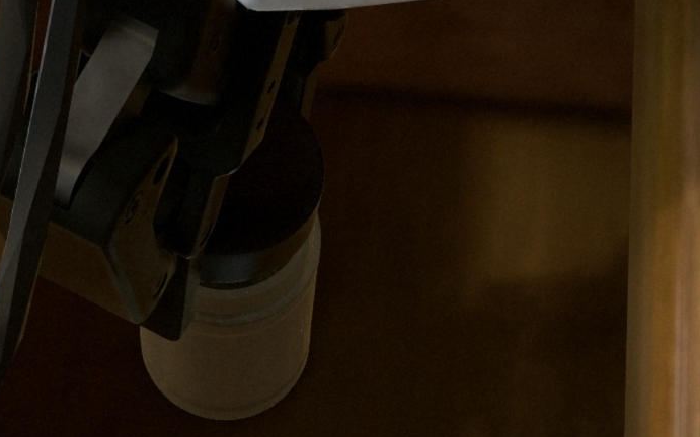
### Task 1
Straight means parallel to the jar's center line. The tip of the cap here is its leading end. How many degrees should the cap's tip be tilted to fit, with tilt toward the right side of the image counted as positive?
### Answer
7°

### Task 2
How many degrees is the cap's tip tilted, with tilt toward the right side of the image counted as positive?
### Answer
-7°

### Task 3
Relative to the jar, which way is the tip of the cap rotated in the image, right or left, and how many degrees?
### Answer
Left, 7 degrees

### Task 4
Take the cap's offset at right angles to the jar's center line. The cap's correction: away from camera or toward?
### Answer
Toward the camera.

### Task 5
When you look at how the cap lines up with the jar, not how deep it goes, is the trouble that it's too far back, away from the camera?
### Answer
Yes

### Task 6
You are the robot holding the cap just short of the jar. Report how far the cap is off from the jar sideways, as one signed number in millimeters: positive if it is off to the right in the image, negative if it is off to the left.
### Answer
-2.4 mm

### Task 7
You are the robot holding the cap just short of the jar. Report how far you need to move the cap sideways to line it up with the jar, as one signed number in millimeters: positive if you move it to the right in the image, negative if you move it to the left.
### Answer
+2.4 mm

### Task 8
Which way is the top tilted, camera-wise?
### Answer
Away from the camera.

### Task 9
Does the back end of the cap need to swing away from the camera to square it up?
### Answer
No
